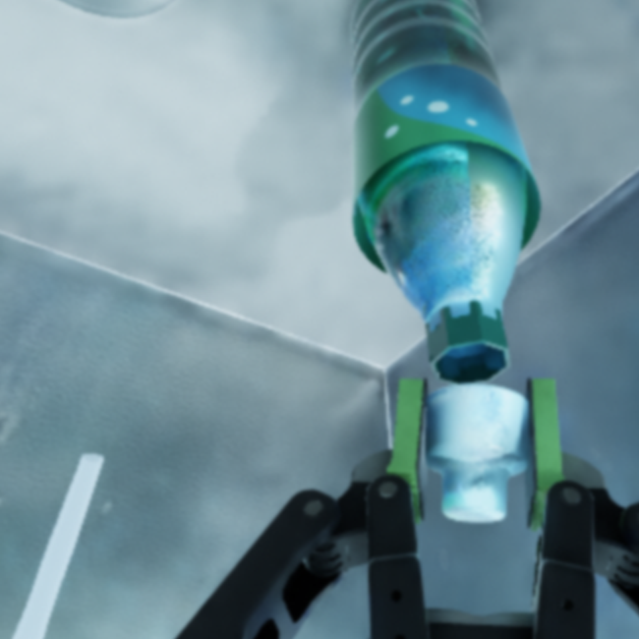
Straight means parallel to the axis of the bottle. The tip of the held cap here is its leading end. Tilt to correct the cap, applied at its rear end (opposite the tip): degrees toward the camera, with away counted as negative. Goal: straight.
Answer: 5°
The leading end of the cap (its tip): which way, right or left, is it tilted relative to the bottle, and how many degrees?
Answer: Right, 10°
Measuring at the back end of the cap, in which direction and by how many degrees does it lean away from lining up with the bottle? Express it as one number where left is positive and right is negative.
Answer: +10°
